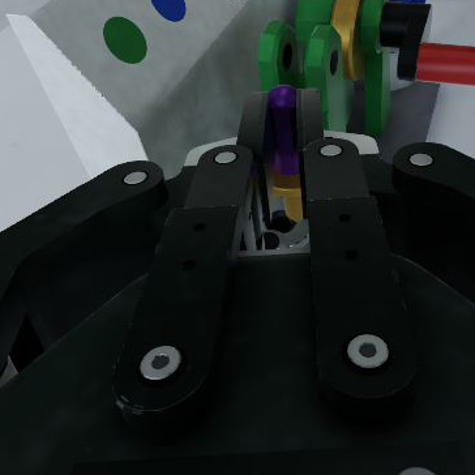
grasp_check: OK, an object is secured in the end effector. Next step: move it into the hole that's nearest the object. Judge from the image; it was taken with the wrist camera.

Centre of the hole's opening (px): (280, 221)
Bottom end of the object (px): (297, 216)
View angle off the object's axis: 39 degrees
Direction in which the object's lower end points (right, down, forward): [0.07, 0.71, 0.70]
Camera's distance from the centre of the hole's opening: 20.6 cm
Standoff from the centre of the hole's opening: 11 mm
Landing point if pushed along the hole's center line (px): (300, 236)
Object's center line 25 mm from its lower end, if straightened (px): (289, 167)
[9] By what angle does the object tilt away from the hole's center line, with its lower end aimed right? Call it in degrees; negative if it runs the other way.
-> -1
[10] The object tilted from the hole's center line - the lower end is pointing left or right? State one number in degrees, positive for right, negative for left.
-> -1
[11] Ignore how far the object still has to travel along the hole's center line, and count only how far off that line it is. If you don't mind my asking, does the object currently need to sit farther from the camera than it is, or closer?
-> farther
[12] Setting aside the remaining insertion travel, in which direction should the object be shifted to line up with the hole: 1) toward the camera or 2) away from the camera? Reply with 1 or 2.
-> 2
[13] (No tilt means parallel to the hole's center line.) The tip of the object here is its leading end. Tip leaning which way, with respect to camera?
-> Away from the camera.
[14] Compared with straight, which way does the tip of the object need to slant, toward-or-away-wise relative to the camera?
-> Toward the camera
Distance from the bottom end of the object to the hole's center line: 11 mm
